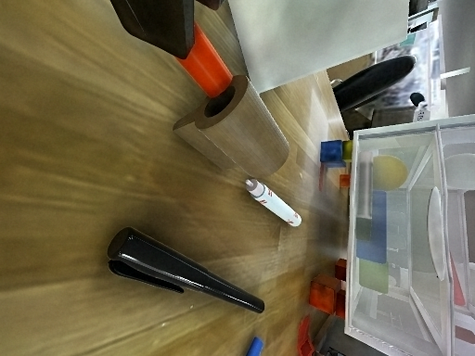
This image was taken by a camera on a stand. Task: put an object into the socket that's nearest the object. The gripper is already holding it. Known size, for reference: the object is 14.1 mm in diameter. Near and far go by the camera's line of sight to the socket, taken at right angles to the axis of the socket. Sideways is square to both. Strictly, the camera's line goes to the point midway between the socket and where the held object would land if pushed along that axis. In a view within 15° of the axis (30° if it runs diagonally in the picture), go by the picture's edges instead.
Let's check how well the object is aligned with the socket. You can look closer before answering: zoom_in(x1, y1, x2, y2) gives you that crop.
zoom_in(160, 0, 290, 130)
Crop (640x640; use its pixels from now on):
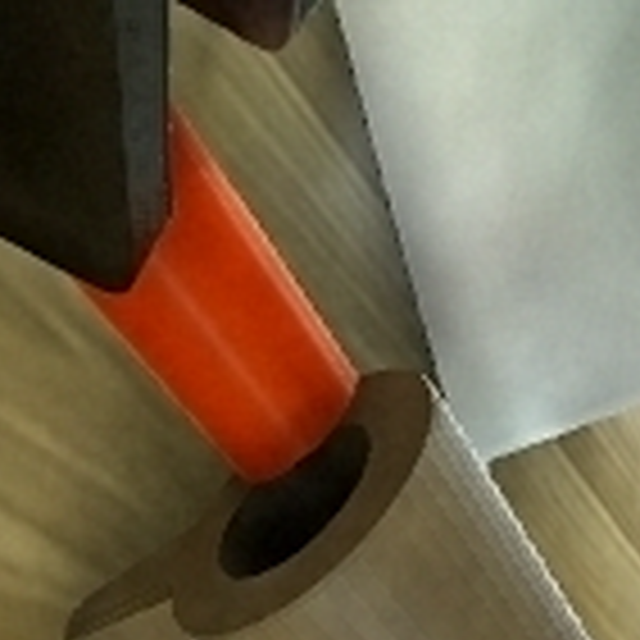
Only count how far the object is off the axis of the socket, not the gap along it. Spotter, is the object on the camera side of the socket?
No
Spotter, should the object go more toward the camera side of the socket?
Yes
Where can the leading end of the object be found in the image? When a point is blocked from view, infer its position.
(298, 426)
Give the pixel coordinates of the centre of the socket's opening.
(290, 499)
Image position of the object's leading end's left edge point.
(244, 479)
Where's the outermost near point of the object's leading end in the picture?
(318, 447)
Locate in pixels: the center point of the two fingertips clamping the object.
(72, 57)
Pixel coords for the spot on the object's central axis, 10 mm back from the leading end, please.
(224, 330)
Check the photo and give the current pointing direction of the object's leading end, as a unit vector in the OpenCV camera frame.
[0.57, 0.46, 0.68]
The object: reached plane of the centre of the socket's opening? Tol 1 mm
Yes
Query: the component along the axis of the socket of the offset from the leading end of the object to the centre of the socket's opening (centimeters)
0.01
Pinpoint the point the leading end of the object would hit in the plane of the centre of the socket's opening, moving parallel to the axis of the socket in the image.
(299, 427)
